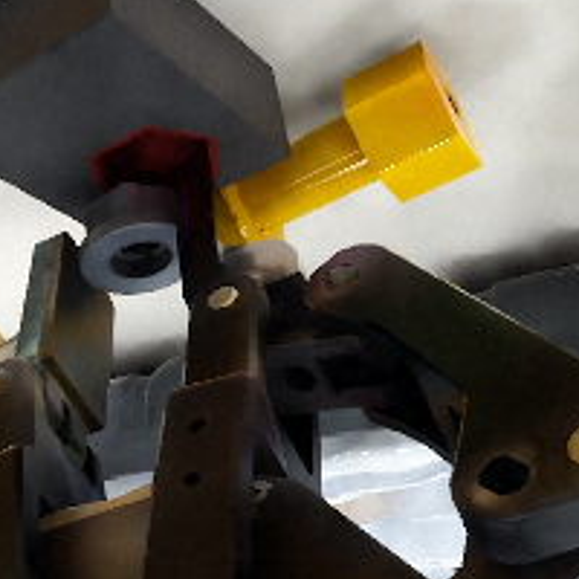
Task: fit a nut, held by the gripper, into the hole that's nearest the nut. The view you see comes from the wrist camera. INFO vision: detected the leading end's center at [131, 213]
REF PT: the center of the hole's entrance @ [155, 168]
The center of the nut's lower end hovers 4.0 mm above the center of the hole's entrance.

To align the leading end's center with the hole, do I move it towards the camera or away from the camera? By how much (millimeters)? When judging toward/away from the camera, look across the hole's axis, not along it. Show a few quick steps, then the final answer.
Leading end at [131, 213], hole at [155, 168]
Gap along the axis ≈ 4.0 mm
Pushed straight in, it lands at [129, 196]
Its miss has a component of 24.5 px away from the camera
Scale that way ≈ 2.77 px/mm
Offset = 24.5 / 2.77 = 8.8 mm
Final answer: Towards, 8.8 mm

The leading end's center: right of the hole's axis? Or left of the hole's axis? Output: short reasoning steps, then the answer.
Leading end at [131, 213], hole at [155, 168]
Gap along the axis ≈ 4.0 mm
Pushed straight in, it lands at [129, 196]
Its miss has a component of 29.4 px left
Scale that way ≈ 5.05 px/mm
Offset = 29.4 / 5.05 = 5.8 mm
Final answer: Left

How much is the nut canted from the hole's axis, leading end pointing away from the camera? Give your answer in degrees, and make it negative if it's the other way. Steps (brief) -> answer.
If it were straight, the nut would be seen about 58° from end-on
It's seen about 53° from end-on
Its tail end leans 58 - 53 = 5° towards the camera, so its leading end points away from the camera
Final answer: 5

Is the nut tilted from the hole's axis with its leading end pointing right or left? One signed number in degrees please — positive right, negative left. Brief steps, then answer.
Leading end at [131, 213]
10 mm back along its center line: [139, 253]
If it were straight, that would be at [136, 256]
The difference has a component of 3.4 px right
At about 5.13 px/mm, that's 3.4 / 5.13 = 0.7 mm
Its tail end leans asin(0.7 / 10) = 4° that way, so its leading end points left
Final answer: -4
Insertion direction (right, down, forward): [-0.10, -0.86, 0.49]
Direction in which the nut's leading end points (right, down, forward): [-0.16, -0.80, 0.57]
